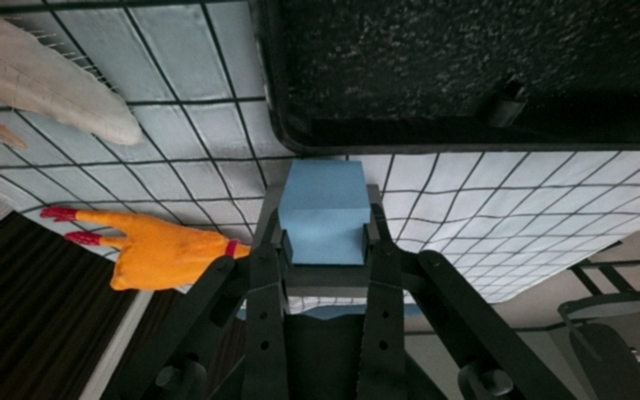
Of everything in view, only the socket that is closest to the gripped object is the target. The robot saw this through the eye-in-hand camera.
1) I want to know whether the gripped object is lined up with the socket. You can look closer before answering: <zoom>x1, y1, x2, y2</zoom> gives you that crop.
<zoom>270, 150, 410, 290</zoom>
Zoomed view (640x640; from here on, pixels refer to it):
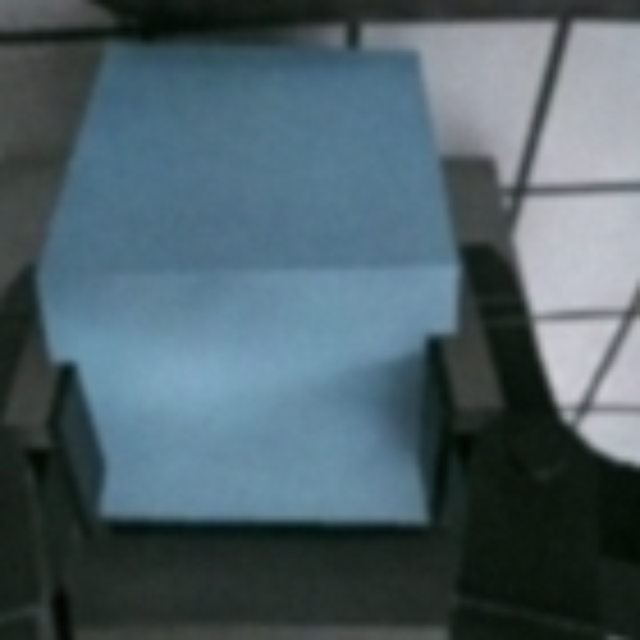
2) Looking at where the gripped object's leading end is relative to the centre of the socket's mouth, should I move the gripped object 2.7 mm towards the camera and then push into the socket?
Not yet. That move goes the wrong way. Swing the gripped object's back end 2° right and 8° towards the camera, pivoting on its leading end. Move the gripped object 2.7 mm away from the camera. Then slide it straight in.
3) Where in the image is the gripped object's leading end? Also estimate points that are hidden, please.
(263, 380)
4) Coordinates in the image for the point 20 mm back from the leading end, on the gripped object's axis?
(259, 291)
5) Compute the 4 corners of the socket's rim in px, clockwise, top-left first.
(127, 264), (404, 265), (439, 540), (93, 534)
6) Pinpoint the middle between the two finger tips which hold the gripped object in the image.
(256, 288)
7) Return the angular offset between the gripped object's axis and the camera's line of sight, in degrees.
40°
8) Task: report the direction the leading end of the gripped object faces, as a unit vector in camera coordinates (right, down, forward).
[0.06, 0.76, 0.65]
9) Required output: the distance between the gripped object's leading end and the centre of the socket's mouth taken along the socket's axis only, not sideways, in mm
6.0 mm
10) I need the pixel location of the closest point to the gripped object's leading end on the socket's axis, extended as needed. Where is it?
(265, 366)
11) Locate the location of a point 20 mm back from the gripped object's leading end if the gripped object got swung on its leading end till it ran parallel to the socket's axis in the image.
(264, 306)
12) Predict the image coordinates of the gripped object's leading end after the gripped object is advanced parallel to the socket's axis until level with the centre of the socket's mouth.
(263, 400)
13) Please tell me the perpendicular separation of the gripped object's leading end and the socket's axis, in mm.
2.7 mm
